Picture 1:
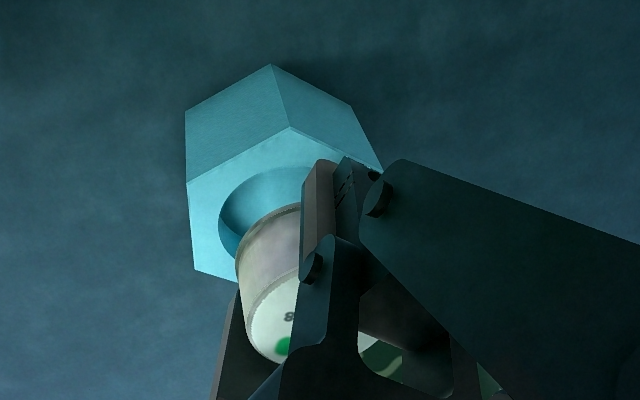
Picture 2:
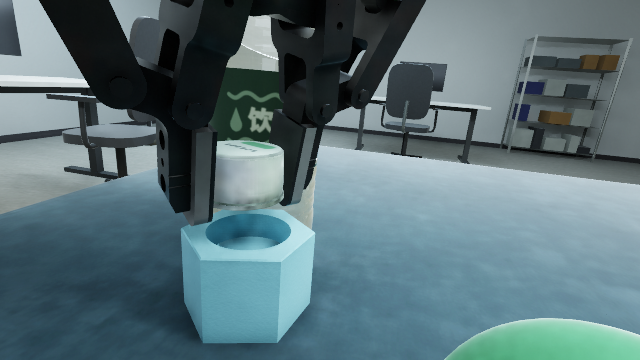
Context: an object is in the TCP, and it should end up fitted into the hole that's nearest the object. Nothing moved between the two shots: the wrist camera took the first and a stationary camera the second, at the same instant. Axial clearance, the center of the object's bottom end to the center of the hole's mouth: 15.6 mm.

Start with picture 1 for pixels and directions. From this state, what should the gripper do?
Move the object 2.6 mm to the left and 1.7 mm further from the camera. Then slide it straight in.
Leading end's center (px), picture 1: [306, 256]
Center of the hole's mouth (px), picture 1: [287, 222]
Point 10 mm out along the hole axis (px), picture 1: [293, 248]
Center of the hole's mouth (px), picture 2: [249, 229]
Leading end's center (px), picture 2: [242, 195]
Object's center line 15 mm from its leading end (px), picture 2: [242, 160]
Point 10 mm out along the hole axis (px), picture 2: [249, 207]
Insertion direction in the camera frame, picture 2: [-0.08, 0.96, 0.28]
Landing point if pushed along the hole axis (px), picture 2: [242, 230]
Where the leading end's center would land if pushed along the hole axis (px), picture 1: [295, 215]

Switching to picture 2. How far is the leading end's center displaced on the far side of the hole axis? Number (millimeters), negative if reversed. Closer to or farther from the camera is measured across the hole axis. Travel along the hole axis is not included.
-0.4
